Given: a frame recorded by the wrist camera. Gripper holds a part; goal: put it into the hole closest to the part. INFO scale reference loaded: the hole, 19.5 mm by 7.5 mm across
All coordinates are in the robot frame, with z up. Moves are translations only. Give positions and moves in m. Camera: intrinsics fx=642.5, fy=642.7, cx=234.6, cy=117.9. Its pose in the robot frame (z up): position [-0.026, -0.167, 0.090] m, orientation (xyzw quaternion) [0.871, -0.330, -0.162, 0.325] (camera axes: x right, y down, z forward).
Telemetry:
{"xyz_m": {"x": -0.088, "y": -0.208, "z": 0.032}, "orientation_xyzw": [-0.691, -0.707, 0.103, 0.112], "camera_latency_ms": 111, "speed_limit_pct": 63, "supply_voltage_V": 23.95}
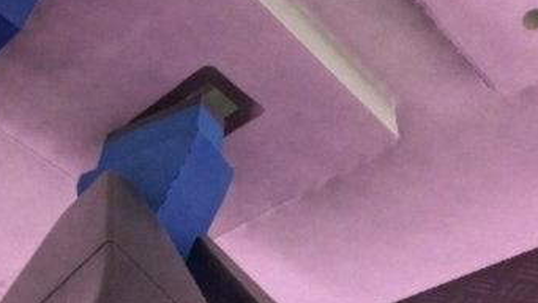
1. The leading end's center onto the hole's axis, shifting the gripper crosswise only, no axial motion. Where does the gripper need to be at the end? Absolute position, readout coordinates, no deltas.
{"x": -0.087, "y": -0.210, "z": 0.032}
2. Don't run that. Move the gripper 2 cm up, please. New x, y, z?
{"x": -0.088, "y": -0.208, "z": 0.052}
